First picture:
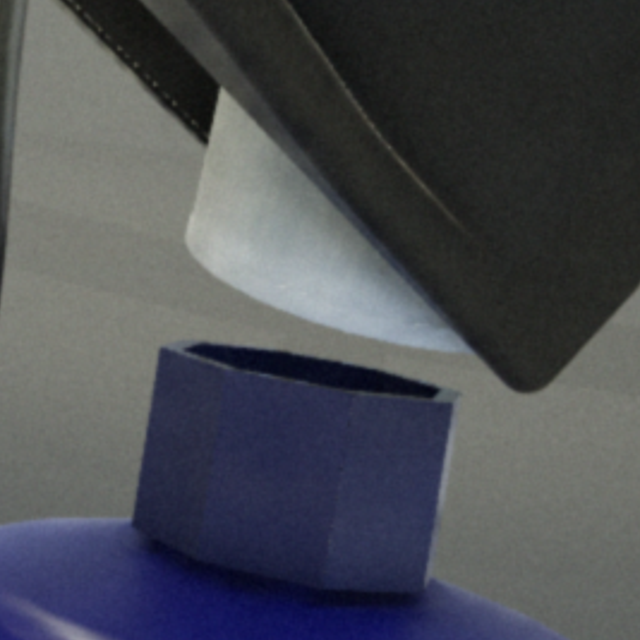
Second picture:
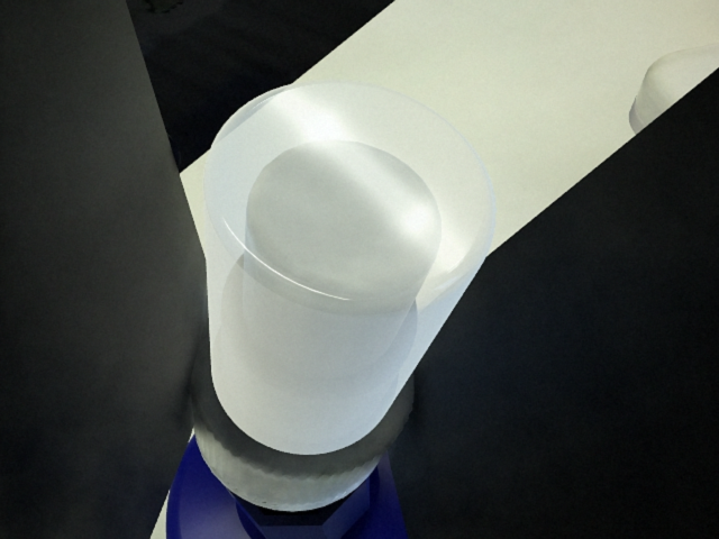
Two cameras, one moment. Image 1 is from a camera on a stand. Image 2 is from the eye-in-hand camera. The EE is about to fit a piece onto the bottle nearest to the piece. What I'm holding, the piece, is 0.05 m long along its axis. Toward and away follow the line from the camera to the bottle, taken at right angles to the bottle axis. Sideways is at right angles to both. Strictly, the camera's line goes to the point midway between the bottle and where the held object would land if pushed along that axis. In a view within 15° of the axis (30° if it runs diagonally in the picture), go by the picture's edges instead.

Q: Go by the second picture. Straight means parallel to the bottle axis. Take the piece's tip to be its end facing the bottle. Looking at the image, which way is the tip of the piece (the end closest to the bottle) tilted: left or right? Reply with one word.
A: left
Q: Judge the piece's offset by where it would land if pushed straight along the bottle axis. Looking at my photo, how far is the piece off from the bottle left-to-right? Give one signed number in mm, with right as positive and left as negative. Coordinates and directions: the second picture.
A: +2 mm
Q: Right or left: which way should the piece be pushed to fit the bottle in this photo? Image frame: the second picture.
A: It should be pushed to the left.
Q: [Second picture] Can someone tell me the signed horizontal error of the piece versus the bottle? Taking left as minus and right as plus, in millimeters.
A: +2 mm
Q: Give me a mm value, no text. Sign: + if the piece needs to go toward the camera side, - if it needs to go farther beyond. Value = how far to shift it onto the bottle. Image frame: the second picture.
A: 3
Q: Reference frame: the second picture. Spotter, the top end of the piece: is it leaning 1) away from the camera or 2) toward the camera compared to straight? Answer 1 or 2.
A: 2
